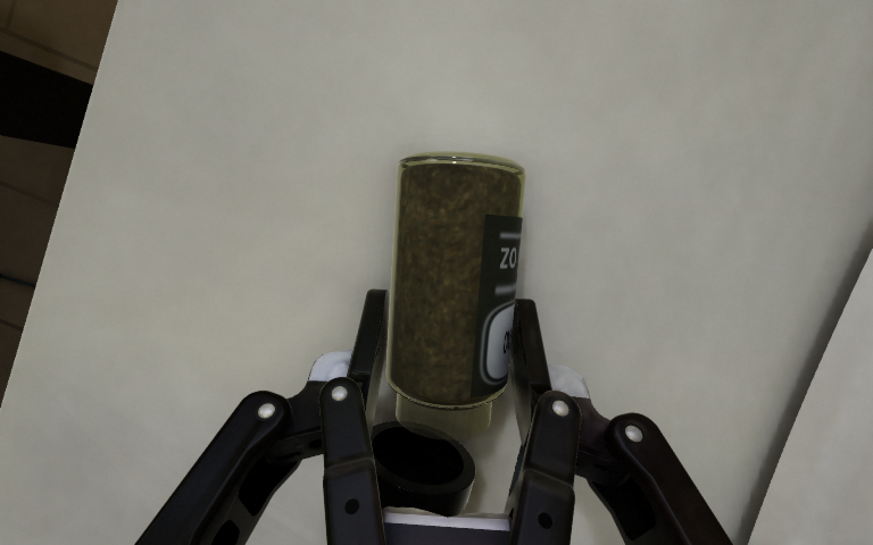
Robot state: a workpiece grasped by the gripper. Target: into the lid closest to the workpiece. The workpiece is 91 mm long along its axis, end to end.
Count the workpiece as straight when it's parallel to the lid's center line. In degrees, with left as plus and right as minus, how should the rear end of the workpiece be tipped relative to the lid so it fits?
-10°

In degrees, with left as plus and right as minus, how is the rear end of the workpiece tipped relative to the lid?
+10°

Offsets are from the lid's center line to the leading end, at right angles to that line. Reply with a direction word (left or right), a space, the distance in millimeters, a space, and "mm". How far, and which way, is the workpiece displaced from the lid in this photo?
right 5.2 mm
